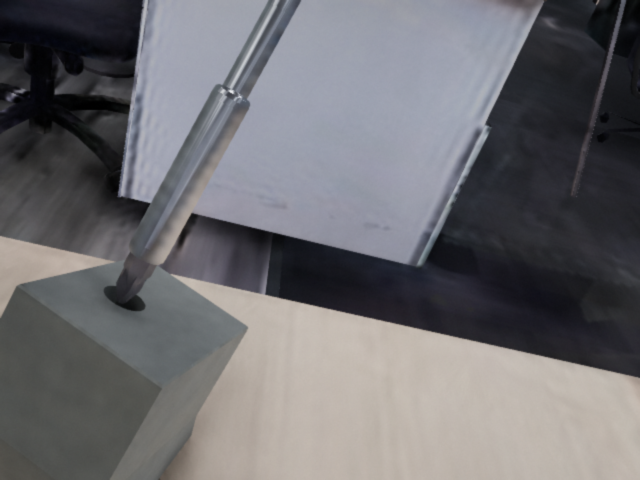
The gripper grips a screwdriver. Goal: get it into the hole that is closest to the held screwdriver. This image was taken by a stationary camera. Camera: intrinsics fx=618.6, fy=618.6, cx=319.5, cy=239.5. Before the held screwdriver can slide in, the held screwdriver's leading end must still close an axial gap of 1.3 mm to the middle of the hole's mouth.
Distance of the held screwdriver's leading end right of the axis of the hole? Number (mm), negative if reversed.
-0.7
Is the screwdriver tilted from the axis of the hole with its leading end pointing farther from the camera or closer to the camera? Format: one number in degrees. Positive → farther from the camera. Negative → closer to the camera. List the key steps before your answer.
Leading end at (120, 301)
50 mm back along its center line: (212, 132)
If it were straight, that would be at (211, 133)
The difference has a component of 2.4 px farther from the camera
At about 0.52 px/mm, that's 2.4 / 0.52 = 4.6 mm
Its back end leans asin(4.6 / 50) = 5° that way, so its leading end points closer to the camera
=> -5
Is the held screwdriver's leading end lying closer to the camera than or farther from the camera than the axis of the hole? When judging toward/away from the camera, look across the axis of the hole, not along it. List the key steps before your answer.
Leading end at (120, 301), hole at (124, 298)
Gap along the axis ≈ 1.3 mm
Pushed straight in, it lands at (117, 305)
Its miss has a component of 9.6 px closer to the camera
Scale that way ≈ 1.6 px/mm
Offset = 9.6 / 1.6 = 6.0 mm
=> Closer
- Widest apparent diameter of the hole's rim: 45 px
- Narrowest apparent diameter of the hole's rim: 18 px
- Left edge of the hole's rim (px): (104, 288)
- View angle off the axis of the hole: 66°
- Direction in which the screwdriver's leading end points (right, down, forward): [-0.50, 0.86, 0.10]
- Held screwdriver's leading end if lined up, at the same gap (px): (127, 294)
